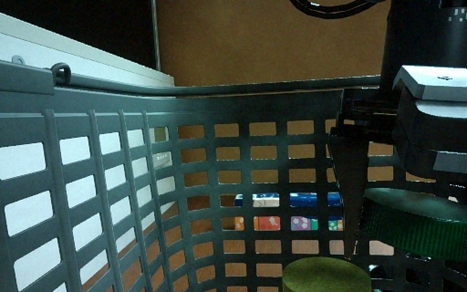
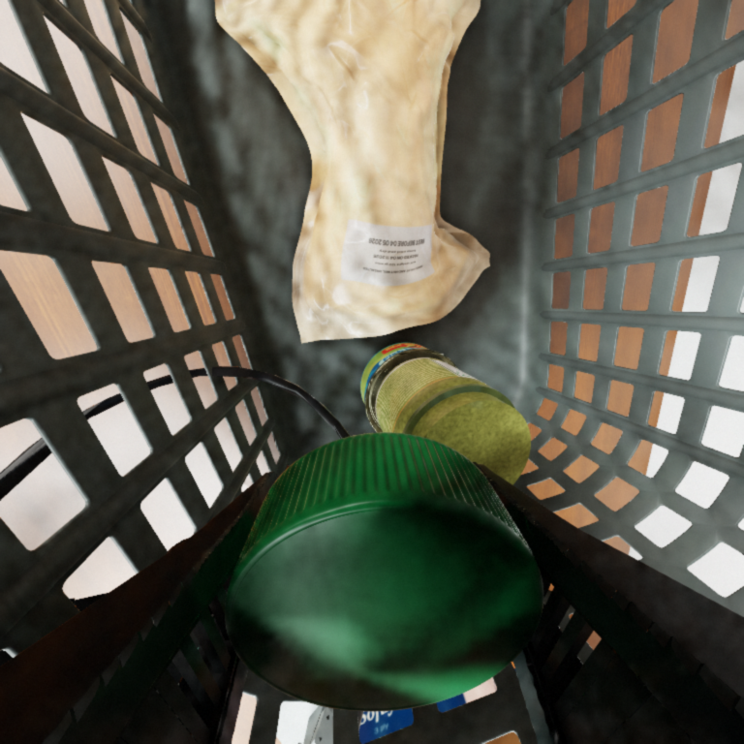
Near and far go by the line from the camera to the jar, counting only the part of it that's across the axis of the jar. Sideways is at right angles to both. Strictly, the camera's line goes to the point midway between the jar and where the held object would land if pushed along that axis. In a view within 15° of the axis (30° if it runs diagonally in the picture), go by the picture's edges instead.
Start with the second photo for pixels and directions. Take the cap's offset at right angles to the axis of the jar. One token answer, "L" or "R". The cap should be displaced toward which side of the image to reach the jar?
R
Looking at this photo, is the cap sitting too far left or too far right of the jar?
It's sitting too far left.
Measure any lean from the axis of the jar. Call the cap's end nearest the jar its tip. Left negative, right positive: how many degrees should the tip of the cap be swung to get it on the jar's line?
-8°
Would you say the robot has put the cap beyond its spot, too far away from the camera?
No
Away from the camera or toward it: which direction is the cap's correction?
Away from the camera.
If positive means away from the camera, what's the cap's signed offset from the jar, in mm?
-33.0 mm
